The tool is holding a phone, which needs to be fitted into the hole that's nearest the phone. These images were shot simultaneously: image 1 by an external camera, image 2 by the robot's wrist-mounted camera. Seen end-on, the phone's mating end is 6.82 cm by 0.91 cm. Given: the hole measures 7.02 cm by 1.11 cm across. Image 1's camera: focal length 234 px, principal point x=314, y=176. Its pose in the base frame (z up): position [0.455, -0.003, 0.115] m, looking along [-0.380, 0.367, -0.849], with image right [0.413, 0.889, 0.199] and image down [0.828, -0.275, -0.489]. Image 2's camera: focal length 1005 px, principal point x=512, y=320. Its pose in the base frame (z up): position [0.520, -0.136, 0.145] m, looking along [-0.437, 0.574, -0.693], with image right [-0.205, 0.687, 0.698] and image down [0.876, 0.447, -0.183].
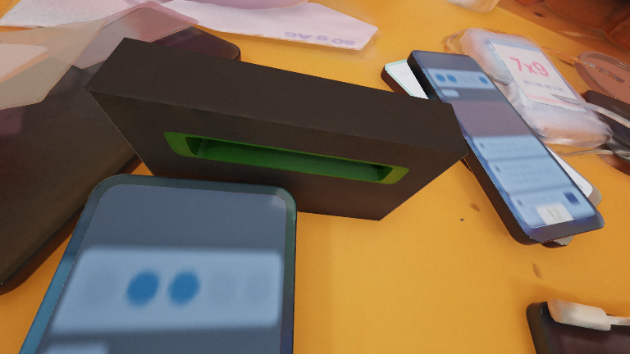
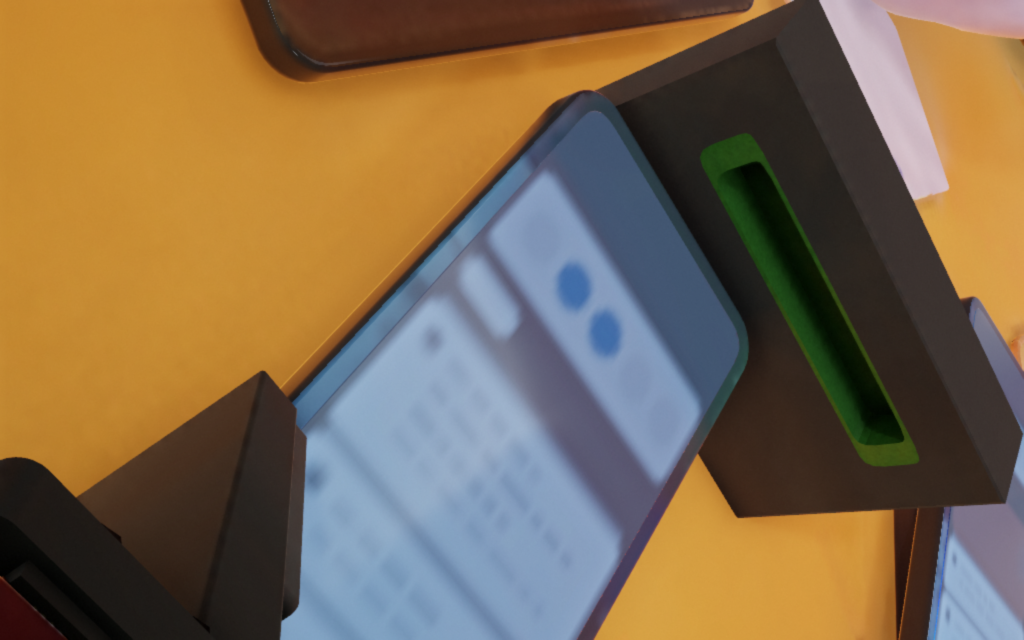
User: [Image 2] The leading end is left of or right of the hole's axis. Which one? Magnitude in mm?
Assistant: 34.6 mm left
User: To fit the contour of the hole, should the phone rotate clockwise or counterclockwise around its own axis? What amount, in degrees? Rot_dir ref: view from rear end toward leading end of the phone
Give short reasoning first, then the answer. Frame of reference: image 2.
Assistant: Across its leading end, its midline runs from x=591, y=95 to x=735, y=333
Matched to the hole, that would run from x=590, y=95 to x=737, y=332
So it's rolled about 1° clockwise
Answer: 1 degree counterclockwise
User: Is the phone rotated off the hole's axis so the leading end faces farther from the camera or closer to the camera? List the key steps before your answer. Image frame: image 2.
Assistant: Leading end at x=667, y=220
50 mm back along its center line: x=548, y=385
If it were straight, that would be at x=551, y=370
The difference has a component of 15.6 px farther from the camera
At about 3.75 px/mm, that's 15.6 / 3.75 = 4.2 mm
Its rear end leans asin(4.2 / 50) = 5° that way, so its leading end points closer to the camera
Answer: closer
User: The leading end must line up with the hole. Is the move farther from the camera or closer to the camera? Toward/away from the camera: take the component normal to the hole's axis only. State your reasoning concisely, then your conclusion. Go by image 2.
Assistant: Image 2: leading end at x=667, y=220, hole at x=813, y=313
Image 1: leading end at x=208, y=183, hole at x=294, y=161
Let g be the gap along the axis, d the offset away from image 2's camera, and s the offset to the right in image 2
s ≈ -34.6 mm
In image 2 it looks -4.1 mm out along the axis: 0.64 g + 0.76 d + 0.1 s = -4.1
In image 1 it looks -31.7 mm across the axis (right is positive): 0.54 d + 0.84 s = -31.7
Solving: g = 4.8 mm, d = -4.9 mm
Answer: farther
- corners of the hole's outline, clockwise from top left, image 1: x=183, y=135, x=394, y=167, x=381, y=182, x=192, y=155
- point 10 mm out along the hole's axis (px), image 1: x=291, y=186
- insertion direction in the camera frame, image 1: [0.04, -0.86, 0.51]
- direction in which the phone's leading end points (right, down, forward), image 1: [-0.01, -0.90, 0.44]
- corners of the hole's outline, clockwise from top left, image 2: x=712, y=175, x=761, y=159, x=908, y=442, x=858, y=447
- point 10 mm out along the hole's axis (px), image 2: x=798, y=342
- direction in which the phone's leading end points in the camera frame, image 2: [0.50, -0.63, 0.59]
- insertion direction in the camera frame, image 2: [0.50, -0.57, 0.65]
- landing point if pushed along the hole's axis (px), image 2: x=676, y=209
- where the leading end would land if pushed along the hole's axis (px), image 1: x=211, y=173
